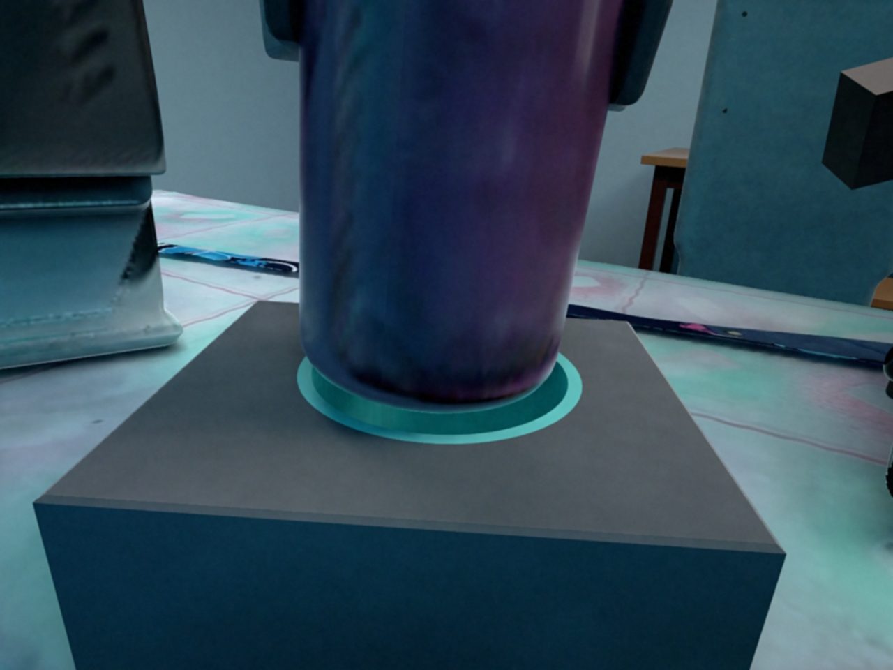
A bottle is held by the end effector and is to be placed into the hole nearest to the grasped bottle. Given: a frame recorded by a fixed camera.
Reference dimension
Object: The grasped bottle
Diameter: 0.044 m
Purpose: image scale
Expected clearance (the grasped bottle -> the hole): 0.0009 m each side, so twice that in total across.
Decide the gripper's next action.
Swing the bottle's upper end 4° left and 3° to the far side, pivoting on its lower end. Shift the bottle 0.24 cm right and 0.21 cm to the far side. Then push it straight in.
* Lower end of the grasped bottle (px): [427, 355]
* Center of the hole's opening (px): [440, 368]
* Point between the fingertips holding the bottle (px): [464, 14]
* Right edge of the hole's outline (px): [565, 373]
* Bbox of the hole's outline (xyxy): [311, 324, 567, 434]
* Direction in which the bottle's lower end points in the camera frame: [-0.10, 0.90, 0.42]
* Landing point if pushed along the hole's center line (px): [427, 373]
